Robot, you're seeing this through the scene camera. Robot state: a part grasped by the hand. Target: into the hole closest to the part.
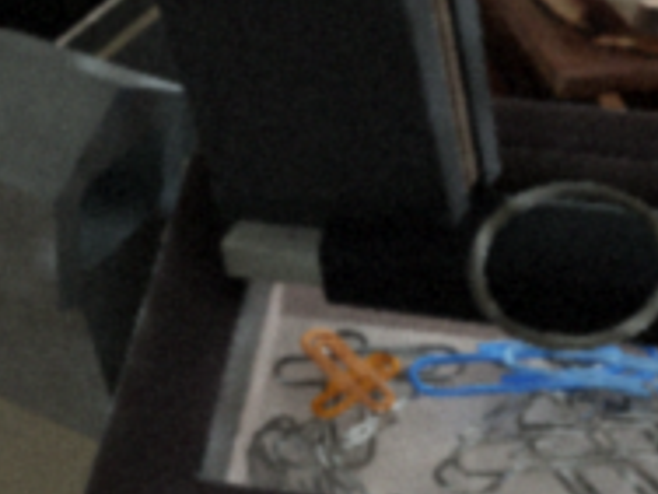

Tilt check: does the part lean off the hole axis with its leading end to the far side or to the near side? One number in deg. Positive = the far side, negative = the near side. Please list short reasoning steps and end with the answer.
If it were straight, the part would be seen about 67° from end-on
It's seen about 64° from end-on
Its tail end leans 67 - 64 = 3° to the near side, so its leading end points to the far side
Answer: 3

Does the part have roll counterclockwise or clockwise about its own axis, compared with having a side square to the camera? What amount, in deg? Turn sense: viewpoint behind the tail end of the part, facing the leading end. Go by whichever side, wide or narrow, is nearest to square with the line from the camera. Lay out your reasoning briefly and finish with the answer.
Across its leading end, its midline runs from (245, 211) to (251, 248)
Square to the camera, that would run from (250, 208) to (245, 251)
So it's rolled about 34° counterclockwise
Answer: 34° counterclockwise

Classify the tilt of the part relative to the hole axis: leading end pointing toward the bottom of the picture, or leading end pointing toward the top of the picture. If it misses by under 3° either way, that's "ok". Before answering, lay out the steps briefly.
Leading end at (248, 230)
30 mm back along its center line: (522, 262)
If it were straight, that would be at (510, 327)
The difference has a component of 65.4 px toward the top of the picture
At about 10.21 px/mm, that's 65.4 / 10.21 = 6.4 mm
Its tail end leans asin(6.4 / 30) = 12° that way, so its leading end points toward the bottom of the picture
Answer: Down

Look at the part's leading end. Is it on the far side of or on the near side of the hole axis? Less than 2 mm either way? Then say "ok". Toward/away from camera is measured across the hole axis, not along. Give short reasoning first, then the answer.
Leading end at (248, 230), hole at (122, 198)
Gap along the axis ≈ 17.4 mm
Pushed straight in, it lands at (111, 179)
Its miss has a component of 17.0 px to the near side
Scale that way ≈ 4.16 px/mm
Offset = 17.0 / 4.16 = 4.1 mm
Answer: Near side

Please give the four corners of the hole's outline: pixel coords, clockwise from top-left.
(78, 192), (163, 118), (163, 204), (81, 280)

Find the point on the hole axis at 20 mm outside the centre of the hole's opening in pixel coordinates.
(278, 257)

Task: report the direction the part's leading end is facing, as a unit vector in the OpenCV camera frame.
[-0.87, -0.13, 0.47]

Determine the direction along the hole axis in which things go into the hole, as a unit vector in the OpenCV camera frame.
[-0.84, -0.34, 0.42]
